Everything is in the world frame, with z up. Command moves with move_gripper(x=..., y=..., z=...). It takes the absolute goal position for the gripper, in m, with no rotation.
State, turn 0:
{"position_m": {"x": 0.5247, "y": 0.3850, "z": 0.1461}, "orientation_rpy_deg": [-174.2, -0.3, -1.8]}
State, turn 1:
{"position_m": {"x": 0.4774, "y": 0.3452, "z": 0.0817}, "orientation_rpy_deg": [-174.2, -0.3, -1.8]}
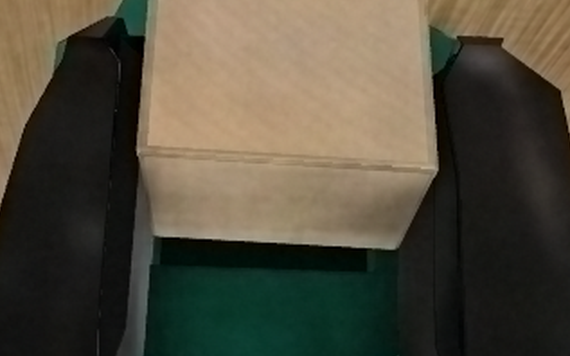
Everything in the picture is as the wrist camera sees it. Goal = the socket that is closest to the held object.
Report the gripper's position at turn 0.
{"x": 0.5247, "y": 0.3850, "z": 0.1461}
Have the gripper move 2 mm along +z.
move_gripper(x=0.4774, y=0.3452, z=0.0837)
